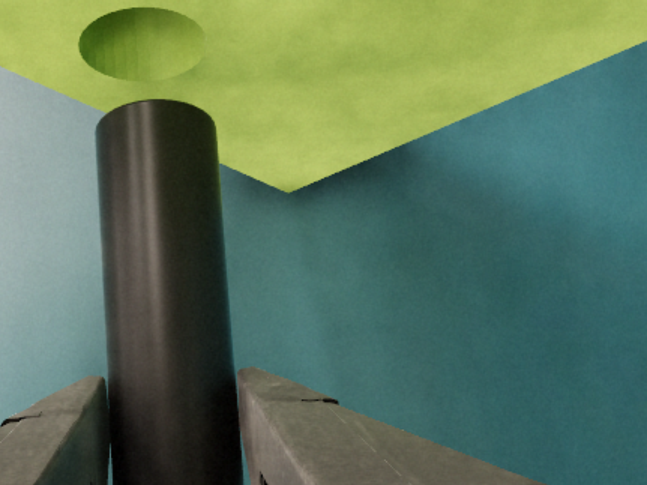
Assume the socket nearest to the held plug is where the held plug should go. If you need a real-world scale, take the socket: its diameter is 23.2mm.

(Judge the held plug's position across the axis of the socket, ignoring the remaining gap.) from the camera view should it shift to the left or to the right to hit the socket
to the left
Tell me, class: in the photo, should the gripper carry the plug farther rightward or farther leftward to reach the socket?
It should carry it farther leftward.
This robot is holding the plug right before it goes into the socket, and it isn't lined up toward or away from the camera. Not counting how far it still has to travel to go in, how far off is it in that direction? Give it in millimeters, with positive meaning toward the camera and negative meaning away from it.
-3 mm
